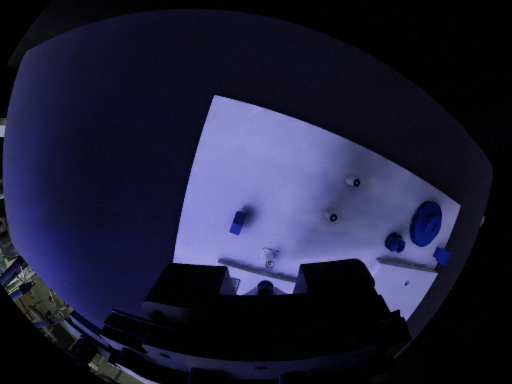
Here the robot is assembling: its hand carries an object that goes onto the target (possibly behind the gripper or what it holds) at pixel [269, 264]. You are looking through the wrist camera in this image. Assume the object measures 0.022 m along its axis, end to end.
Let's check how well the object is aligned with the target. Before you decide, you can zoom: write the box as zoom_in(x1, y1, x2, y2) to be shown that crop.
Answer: zoom_in(210, 220, 310, 320)
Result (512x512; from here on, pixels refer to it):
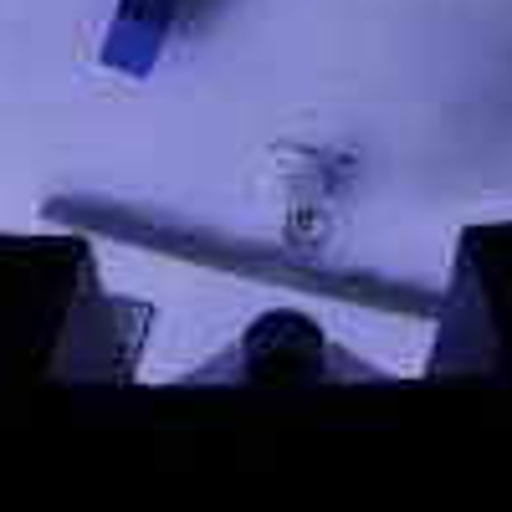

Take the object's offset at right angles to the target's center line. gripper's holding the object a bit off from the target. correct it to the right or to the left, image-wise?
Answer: to the right

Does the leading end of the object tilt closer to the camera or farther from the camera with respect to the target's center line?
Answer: Farther

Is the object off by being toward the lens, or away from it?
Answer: Away from the lens, 7.4 mm.

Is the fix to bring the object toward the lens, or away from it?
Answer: Toward the lens, 7.4 mm.
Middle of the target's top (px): (305,228)
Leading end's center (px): (283,343)
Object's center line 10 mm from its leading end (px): (284,372)
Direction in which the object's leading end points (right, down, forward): [0.03, -0.02, 1.00]
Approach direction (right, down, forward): [0.02, -0.18, 0.98]
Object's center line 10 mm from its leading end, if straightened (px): (284,379)
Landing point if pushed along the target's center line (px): (280,261)
